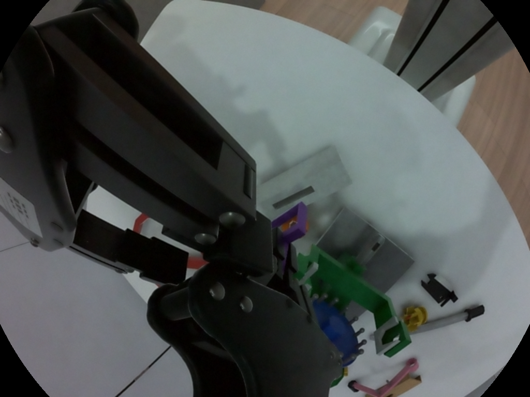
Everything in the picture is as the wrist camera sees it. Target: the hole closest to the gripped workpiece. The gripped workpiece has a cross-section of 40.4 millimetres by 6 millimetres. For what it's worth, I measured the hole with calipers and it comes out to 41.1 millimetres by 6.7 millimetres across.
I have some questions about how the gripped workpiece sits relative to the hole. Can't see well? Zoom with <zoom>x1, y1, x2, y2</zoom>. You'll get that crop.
<zoom>220, 130, 350, 260</zoom>
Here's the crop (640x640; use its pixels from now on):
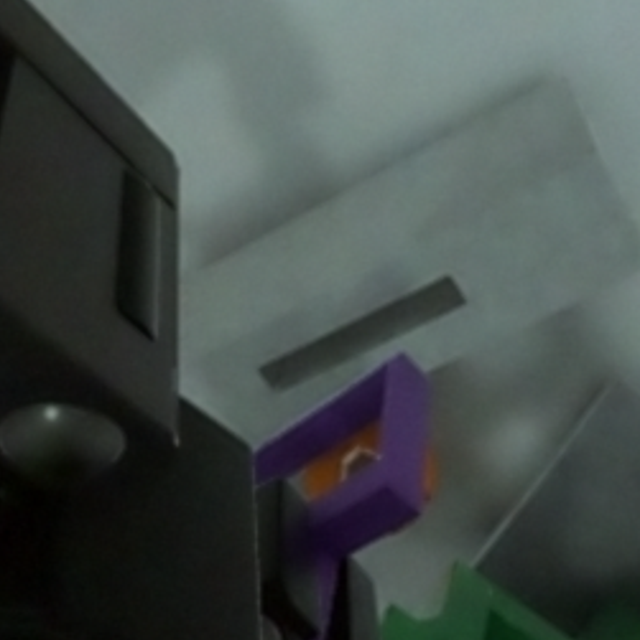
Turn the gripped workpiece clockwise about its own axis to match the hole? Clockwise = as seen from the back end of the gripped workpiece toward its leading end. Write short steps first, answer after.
Across its leading end, its midline runs from (291, 418) to (317, 440)
Matched to the hole, that would run from (294, 416) to (314, 442)
So it's rolled about 11° counterclockwise
Answer: Yes
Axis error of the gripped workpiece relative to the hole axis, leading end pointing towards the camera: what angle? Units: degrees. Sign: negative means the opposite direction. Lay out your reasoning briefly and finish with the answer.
Leading end at (304, 429)
10 mm back along its center line: (293, 478)
If it were straight, that would be at (295, 477)
The difference has a component of 1.5 px away from the camera
At about 5.79 px/mm, that's 1.5 / 5.79 = 0.3 mm
Its back end leans asin(0.3 / 10) = 2° that way, so its leading end points towards the camera
Answer: 2
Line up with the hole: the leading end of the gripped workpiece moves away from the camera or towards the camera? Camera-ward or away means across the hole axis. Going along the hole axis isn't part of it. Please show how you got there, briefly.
Leading end at (304, 429), hole at (358, 337)
Gap along the axis ≈ 44.4 mm
Pushed straight in, it lands at (334, 271)
Its miss has a component of 61.2 px towards the camera
Scale that way ≈ 4.83 px/mm
Offset = 61.2 / 4.83 = 12.7 mm
Answer: Away
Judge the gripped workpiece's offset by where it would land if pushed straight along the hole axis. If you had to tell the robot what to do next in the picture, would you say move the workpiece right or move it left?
I'd say move it right.
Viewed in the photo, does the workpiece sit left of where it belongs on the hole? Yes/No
Yes
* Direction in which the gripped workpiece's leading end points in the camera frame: [0.20, -0.56, 0.80]
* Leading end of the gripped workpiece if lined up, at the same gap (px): (336, 503)
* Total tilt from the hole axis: 2 degrees
